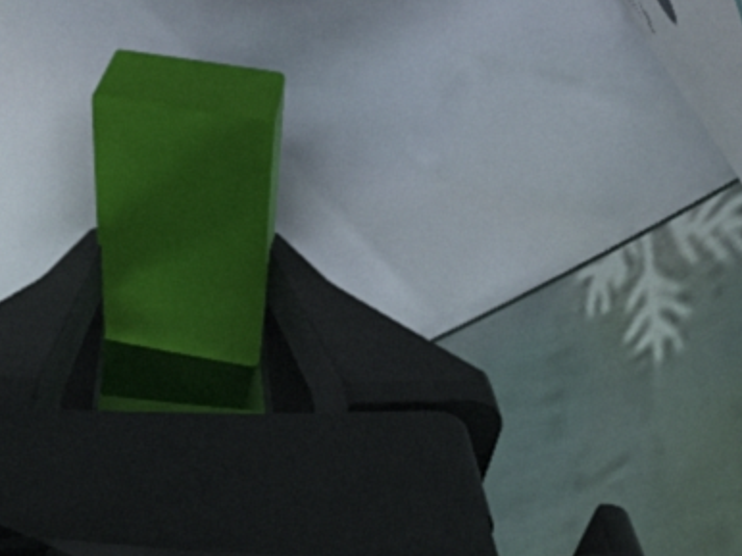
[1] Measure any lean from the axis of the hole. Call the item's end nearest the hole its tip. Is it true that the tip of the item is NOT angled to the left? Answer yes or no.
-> yes
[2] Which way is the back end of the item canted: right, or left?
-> It's canted left.
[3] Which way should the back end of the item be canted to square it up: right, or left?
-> It should be canted right.
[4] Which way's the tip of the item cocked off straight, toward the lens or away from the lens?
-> Away
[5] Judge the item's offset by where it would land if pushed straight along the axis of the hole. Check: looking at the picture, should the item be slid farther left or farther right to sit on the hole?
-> Farther right
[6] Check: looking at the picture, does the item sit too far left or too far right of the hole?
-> Too far left
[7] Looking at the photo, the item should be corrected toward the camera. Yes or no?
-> No
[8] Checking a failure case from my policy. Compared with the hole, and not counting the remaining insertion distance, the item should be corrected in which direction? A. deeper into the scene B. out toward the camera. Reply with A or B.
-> A
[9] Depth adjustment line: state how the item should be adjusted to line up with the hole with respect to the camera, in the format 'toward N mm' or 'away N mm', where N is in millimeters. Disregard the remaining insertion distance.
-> away 10.0 mm
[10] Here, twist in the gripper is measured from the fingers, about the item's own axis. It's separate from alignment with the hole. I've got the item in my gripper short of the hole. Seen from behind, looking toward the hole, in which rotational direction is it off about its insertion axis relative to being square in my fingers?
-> Clockwise
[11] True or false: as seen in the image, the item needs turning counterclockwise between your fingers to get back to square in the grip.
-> True
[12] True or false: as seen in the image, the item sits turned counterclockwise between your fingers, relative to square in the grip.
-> False
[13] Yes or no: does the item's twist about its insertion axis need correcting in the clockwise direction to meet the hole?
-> No
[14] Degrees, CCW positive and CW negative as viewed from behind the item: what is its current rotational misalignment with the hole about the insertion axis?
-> -11°
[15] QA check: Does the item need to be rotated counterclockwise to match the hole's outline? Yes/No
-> Yes
